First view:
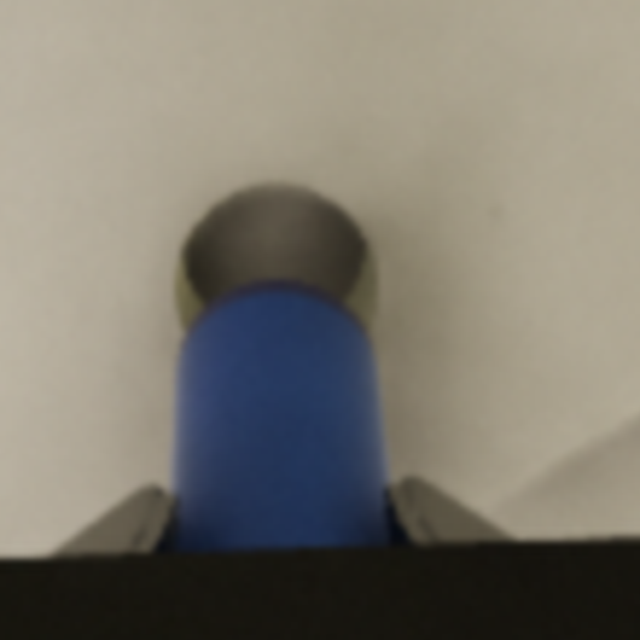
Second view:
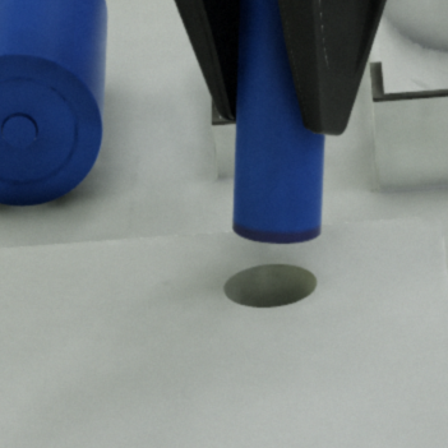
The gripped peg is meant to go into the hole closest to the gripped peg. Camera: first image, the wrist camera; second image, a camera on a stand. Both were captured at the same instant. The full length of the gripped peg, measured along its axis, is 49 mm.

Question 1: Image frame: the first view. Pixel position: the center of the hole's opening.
[276, 287]
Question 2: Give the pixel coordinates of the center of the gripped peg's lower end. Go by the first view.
[276, 370]
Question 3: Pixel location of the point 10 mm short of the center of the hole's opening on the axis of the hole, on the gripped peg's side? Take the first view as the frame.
[279, 328]
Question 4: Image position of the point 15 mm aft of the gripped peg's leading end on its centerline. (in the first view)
[279, 493]
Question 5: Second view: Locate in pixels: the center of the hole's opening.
[270, 285]
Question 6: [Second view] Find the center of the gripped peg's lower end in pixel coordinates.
[276, 232]
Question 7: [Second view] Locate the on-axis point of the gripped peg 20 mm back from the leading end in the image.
[281, 125]
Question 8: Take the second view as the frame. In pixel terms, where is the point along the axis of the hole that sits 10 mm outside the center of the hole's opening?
[266, 236]
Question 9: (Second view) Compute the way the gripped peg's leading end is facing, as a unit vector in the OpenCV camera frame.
[-0.03, 0.96, 0.28]
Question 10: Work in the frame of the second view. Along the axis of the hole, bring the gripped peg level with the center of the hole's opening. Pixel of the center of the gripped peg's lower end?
[280, 276]
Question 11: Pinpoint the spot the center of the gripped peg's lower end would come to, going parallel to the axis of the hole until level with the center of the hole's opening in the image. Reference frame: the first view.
[274, 331]
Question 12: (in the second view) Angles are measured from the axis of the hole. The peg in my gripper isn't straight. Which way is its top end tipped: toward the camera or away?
Away from the camera.
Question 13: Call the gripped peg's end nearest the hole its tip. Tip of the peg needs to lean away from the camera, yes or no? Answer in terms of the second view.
Yes
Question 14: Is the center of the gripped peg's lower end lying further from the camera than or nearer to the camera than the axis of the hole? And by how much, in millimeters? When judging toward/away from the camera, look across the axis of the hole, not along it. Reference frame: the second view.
3.0 mm further
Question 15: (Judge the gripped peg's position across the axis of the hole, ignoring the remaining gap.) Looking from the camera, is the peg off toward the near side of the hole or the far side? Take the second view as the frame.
Far side
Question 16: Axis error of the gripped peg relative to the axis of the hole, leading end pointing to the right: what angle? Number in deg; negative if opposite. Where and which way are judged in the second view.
-7
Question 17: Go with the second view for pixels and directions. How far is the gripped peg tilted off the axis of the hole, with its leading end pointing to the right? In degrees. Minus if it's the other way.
-7
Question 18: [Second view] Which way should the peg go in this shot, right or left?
It should go left.
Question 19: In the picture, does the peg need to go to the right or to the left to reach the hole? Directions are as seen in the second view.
It needs to go to the left.
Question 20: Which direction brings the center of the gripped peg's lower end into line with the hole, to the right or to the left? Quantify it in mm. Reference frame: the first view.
0.4 mm right
